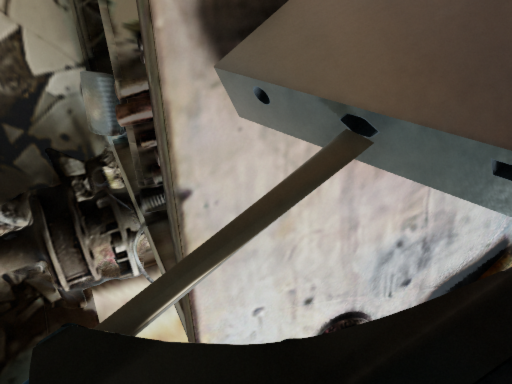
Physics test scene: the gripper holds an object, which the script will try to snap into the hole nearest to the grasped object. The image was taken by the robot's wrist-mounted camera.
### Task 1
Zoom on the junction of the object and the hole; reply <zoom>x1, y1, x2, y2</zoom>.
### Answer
<zoom>250, 70, 430, 250</zoom>
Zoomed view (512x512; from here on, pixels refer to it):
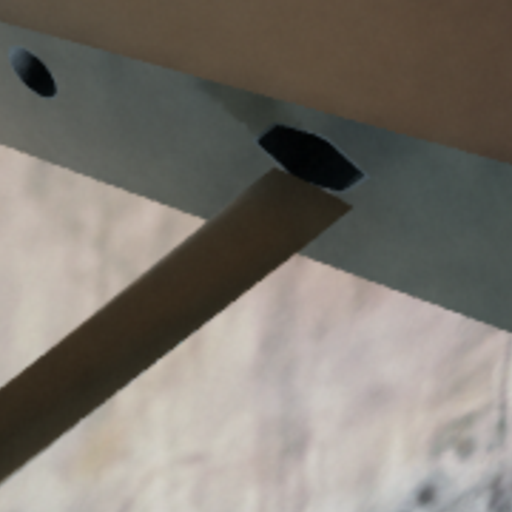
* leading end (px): (312, 186)
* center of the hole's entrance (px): (309, 158)
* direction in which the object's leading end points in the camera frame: [0.77, -0.60, 0.22]
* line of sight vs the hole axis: 59°
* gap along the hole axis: 2.3 mm
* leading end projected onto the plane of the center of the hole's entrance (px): (325, 173)
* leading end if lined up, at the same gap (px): (296, 171)

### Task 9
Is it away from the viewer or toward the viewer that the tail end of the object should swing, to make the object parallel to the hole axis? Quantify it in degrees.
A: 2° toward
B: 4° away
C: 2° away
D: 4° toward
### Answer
D

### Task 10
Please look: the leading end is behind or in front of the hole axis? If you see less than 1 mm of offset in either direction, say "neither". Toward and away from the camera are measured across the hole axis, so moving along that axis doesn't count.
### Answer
neither

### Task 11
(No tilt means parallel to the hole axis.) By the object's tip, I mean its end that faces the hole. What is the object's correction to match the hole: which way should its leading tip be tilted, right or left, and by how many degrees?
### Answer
Left, 7 degrees

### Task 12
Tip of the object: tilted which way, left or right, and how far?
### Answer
7° to the right
